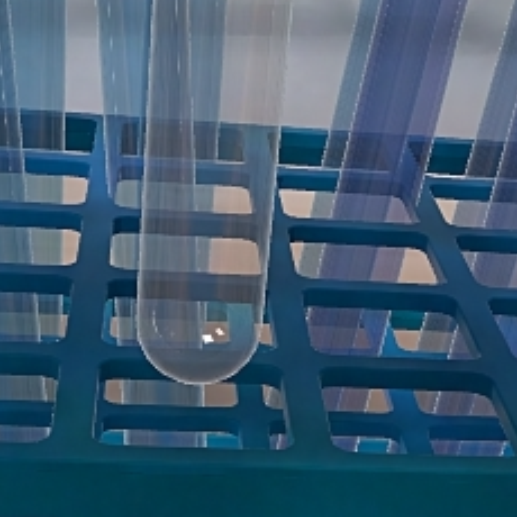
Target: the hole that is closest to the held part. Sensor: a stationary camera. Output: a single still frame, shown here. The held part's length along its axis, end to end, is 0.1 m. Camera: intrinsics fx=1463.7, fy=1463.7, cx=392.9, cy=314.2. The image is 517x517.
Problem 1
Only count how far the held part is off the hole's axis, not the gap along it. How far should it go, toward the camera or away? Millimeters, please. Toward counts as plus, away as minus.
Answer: -2.9 mm
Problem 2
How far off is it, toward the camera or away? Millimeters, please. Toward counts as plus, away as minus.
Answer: +2.9 mm
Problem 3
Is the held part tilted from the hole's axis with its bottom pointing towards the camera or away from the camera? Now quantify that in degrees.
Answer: 3 degrees away
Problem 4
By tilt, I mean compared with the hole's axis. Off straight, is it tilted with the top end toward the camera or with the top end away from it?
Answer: Top toward
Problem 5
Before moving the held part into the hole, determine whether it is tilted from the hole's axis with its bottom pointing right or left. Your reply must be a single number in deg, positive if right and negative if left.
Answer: -1
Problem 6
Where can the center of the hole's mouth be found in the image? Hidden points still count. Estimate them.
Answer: (192, 401)
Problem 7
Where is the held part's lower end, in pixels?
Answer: (195, 376)
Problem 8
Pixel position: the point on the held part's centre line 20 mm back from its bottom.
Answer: (209, 182)
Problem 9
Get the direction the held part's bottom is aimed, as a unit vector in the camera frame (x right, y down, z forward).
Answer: [-0.12, 0.89, 0.44]
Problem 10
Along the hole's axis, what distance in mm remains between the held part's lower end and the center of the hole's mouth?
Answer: 4.1 mm
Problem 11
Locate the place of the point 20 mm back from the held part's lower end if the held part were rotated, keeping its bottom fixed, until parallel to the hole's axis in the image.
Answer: (207, 178)
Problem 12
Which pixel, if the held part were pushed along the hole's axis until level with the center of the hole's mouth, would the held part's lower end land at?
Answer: (192, 415)
